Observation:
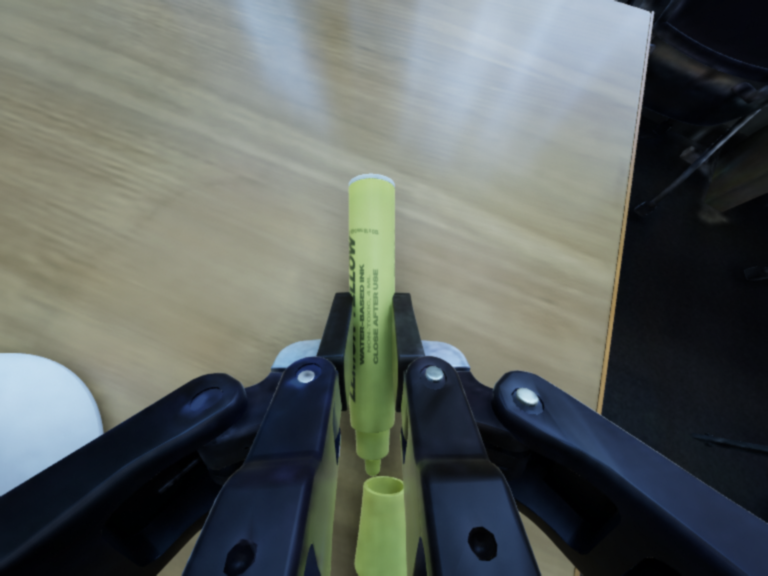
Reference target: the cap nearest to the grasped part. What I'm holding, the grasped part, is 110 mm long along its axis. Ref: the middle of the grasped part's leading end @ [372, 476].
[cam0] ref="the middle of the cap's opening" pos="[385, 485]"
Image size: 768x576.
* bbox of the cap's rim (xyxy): [367, 477, 403, 493]
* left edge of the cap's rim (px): [367, 484]
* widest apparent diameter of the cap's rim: 36 px
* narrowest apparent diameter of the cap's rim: 16 px
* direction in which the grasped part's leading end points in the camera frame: [0.01, 1.00, -0.07]
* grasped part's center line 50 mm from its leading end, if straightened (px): [380, 338]
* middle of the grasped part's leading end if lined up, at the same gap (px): [385, 477]
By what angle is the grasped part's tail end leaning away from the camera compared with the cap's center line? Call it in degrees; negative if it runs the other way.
-13
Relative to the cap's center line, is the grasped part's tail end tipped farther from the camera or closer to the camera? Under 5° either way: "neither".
closer
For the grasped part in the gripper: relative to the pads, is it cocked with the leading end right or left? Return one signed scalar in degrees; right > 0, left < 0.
0
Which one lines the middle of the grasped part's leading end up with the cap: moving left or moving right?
right
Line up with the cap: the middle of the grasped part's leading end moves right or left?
right
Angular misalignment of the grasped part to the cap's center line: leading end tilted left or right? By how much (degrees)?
right, 3°
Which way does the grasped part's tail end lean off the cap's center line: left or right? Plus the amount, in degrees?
left, 3°
